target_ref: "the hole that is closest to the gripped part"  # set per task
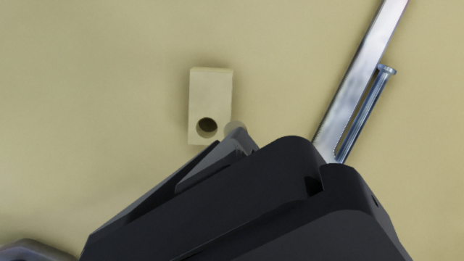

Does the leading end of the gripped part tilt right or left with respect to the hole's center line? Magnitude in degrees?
Can't tell exactly from this view: somewhere between 42 degrees left and 8 degrees right. I'd look again from closer, or from another side.

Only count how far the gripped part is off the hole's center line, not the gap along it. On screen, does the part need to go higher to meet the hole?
No

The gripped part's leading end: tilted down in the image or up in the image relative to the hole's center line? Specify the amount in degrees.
Hard to tell from this view: somewhere between 30 degrees up and 20 degrees down. A closer look or another angle would help.

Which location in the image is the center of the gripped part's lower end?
(235, 130)

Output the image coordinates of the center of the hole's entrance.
(206, 127)

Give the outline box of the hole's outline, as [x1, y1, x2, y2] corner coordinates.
[195, 117, 217, 138]

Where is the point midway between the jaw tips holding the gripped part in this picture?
(235, 144)

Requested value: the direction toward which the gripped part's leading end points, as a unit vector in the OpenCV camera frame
[-0.08, -0.44, 0.89]

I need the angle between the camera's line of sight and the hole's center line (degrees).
13 degrees

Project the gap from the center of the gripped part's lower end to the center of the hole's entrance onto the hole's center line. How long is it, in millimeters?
Can't tell exactly from nearly end-on: about 15 to 39 mm. A look from the side would settle it.

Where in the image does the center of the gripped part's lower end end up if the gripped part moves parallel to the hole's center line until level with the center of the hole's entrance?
(235, 118)

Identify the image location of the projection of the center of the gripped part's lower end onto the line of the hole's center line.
(202, 141)
